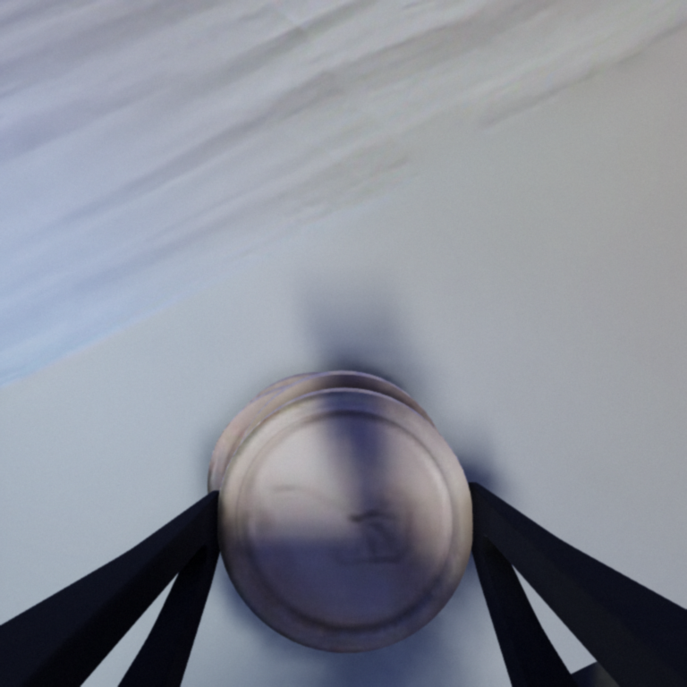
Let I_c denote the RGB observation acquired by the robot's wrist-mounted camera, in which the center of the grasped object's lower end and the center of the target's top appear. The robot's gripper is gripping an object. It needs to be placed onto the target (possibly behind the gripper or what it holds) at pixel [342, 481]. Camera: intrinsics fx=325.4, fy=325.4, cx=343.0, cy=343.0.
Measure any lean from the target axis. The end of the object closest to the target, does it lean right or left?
It leans right.

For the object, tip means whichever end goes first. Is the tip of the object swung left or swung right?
It's swung right.

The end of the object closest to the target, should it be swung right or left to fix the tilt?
It should be swung left.

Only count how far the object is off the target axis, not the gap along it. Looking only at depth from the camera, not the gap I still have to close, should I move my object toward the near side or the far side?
Toward the near side.

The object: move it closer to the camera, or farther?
Closer

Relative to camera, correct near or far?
Near

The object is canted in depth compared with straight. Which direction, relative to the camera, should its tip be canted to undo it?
Toward the camera

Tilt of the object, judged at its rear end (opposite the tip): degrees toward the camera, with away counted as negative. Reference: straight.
5°

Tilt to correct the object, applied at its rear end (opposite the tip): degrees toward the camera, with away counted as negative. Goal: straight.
-5°
